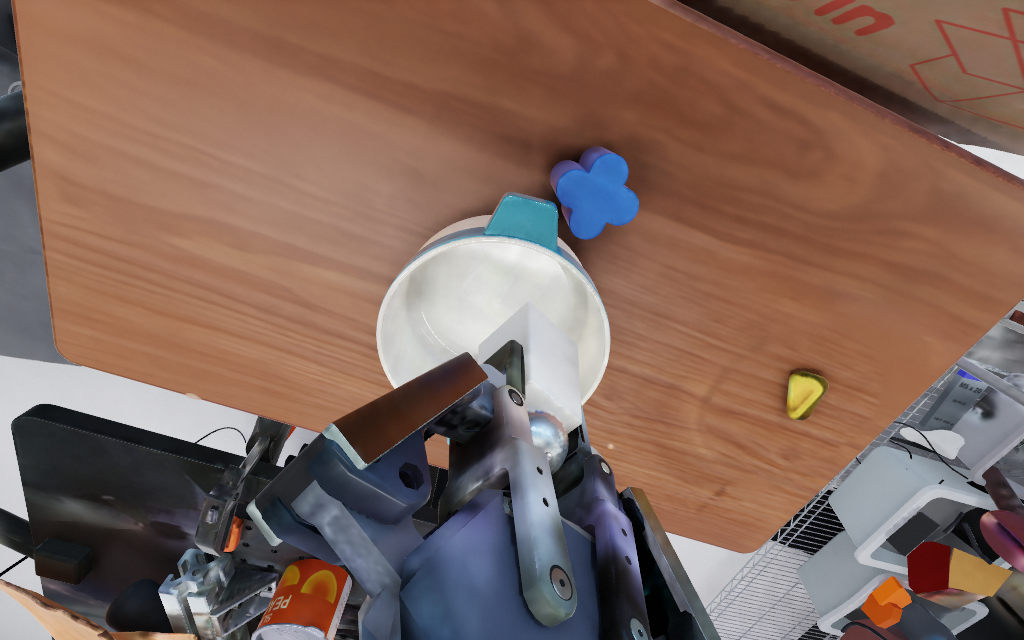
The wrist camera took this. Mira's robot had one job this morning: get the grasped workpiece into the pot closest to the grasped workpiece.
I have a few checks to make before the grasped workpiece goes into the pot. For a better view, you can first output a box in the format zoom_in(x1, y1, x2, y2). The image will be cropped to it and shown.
zoom_in(240, 50, 760, 570)
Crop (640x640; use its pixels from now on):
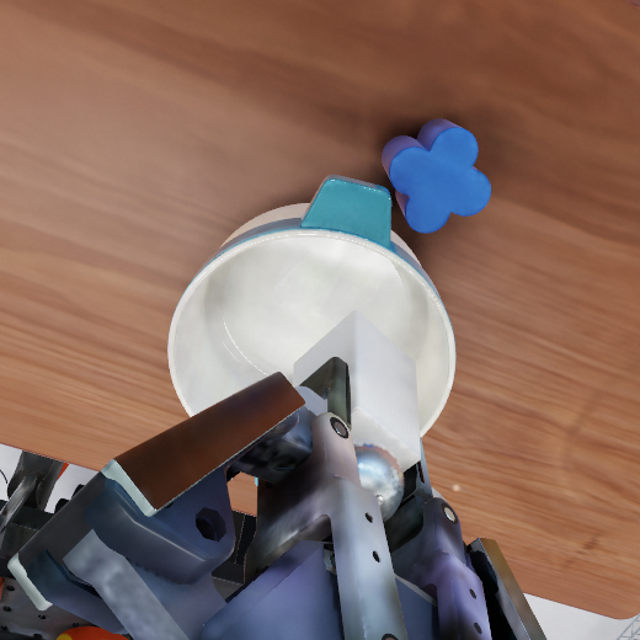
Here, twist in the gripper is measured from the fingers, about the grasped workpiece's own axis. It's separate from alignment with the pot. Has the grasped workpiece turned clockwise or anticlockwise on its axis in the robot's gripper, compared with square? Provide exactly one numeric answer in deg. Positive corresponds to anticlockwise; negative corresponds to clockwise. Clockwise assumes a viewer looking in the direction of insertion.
-1
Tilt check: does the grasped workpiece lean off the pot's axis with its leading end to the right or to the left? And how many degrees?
0°
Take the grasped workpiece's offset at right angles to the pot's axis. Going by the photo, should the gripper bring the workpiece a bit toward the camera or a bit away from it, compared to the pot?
A bit away from the camera, 11 mm.
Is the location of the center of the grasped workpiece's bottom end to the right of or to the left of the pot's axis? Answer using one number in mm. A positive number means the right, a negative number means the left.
+18
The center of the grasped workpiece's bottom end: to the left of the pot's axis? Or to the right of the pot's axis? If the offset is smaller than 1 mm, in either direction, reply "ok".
Right
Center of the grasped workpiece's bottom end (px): (354, 363)
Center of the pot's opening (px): (312, 370)
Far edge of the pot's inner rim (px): (311, 474)
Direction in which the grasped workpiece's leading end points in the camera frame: [0.01, -0.46, 0.89]
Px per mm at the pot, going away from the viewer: 2.0
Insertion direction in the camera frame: [0.01, -0.47, 0.88]
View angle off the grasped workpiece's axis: 31°
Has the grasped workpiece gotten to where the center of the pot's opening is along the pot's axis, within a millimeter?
No
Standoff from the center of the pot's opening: 12 mm
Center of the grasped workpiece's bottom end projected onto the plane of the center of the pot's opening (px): (353, 348)
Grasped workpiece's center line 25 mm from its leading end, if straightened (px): (355, 399)
